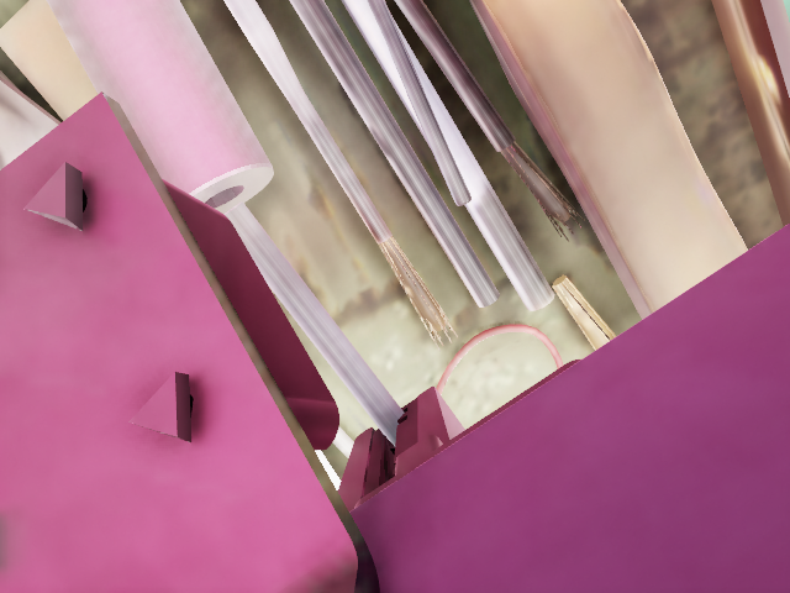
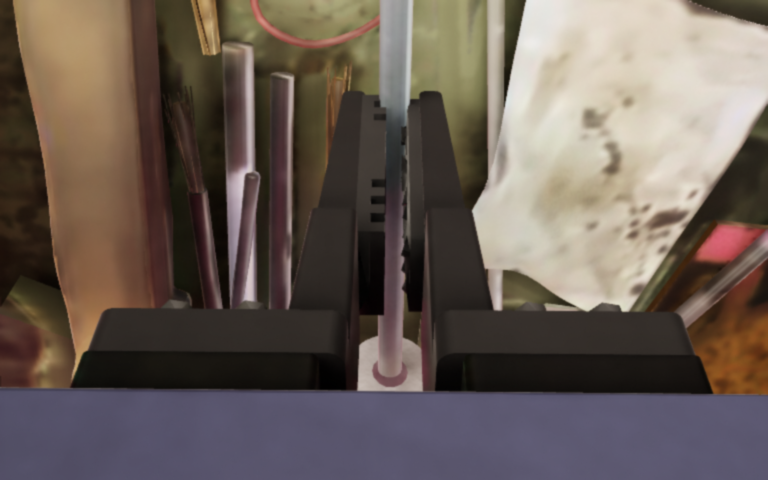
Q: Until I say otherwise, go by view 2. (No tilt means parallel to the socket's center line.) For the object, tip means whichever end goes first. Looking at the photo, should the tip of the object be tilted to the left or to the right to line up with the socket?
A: To the left.
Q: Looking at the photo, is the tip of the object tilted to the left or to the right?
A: To the right.
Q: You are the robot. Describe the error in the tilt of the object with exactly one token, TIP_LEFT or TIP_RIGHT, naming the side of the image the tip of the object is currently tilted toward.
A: TIP_RIGHT
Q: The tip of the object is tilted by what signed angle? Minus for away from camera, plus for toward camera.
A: +18°
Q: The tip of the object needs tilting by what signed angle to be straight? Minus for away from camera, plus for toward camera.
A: -18°
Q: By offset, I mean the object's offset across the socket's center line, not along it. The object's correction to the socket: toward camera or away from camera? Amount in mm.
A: Away from camera, 1 mm.
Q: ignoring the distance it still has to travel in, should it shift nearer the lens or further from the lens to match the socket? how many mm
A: further from the lens, 1 mm
